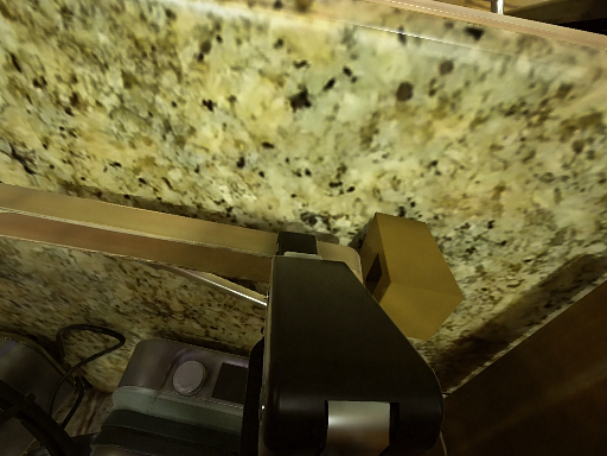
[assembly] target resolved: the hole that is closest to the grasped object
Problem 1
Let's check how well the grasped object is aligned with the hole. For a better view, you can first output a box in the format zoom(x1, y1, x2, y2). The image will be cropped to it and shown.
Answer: zoom(220, 190, 420, 390)
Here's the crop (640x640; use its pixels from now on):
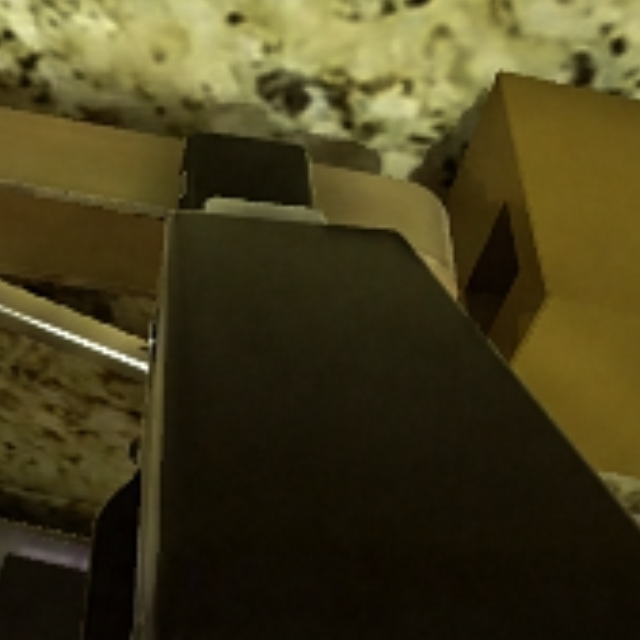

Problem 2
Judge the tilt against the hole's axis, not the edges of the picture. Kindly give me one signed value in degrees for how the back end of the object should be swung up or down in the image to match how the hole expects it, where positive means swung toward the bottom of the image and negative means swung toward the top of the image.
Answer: -2°

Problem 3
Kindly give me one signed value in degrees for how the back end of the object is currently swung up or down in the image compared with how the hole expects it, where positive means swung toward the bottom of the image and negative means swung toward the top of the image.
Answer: +2°

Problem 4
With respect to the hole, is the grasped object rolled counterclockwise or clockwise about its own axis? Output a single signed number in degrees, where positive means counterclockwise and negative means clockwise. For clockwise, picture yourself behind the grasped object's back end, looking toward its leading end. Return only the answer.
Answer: -3

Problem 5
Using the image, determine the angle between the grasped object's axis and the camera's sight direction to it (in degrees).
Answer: 73 deg

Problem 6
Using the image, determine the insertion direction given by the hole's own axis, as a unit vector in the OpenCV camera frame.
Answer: [0.98, 0.21, -0.01]

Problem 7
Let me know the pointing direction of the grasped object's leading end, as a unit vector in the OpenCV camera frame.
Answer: [0.98, 0.18, 0.04]

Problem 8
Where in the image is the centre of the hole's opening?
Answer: (489, 280)

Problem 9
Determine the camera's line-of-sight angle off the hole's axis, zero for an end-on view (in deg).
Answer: 73 deg

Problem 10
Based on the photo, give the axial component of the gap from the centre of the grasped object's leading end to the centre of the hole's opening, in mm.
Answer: 8.7 mm

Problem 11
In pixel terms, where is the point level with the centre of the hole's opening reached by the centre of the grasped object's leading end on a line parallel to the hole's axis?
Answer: (495, 279)

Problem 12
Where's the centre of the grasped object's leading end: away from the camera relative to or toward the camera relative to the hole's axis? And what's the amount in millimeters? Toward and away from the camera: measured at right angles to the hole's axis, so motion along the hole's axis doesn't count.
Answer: Hard to tell from this view: somewhere between 6.0 mm toward and 4.0 mm away. A closer look or another angle would help.

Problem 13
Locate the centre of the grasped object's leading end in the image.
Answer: (449, 269)
